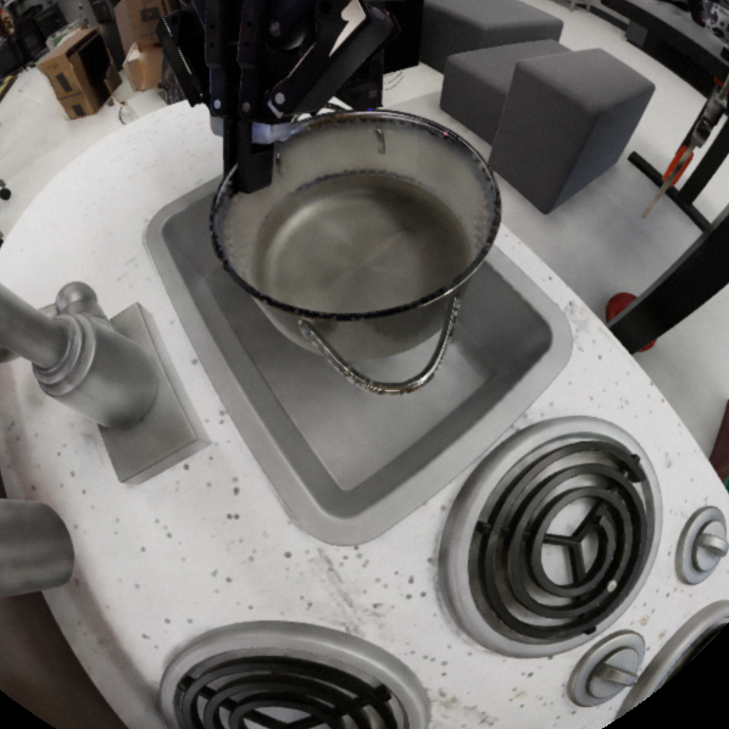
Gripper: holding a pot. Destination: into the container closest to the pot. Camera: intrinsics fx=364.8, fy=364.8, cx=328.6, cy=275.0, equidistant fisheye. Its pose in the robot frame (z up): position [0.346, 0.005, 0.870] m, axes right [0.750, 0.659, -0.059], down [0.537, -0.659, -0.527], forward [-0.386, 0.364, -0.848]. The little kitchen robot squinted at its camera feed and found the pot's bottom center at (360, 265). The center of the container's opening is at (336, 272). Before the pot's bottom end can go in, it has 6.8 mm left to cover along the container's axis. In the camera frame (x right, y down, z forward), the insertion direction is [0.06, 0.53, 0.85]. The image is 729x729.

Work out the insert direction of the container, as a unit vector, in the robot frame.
[0.00, 0.00, -1.00]
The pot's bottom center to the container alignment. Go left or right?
left
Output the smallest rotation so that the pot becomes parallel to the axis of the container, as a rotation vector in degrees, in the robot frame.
[-2, 4, 0]
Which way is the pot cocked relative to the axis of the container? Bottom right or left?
right
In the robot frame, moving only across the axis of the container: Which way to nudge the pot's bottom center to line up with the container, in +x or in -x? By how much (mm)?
-x, 10.8 mm
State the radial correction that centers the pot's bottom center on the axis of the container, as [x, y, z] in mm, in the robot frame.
[-10.8, -9.3, 0.0]
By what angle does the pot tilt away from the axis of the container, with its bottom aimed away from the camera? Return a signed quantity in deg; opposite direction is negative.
-1
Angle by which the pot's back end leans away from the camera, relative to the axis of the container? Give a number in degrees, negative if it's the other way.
1
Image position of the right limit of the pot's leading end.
(451, 259)
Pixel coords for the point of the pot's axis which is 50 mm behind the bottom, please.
(353, 204)
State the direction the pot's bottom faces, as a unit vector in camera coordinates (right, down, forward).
[0.14, 0.54, 0.83]
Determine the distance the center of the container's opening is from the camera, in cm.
21.2 cm
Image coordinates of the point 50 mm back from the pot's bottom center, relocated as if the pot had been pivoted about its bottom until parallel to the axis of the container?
(362, 205)
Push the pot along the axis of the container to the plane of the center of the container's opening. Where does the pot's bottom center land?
(360, 272)
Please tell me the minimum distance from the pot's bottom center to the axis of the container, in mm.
14.3 mm
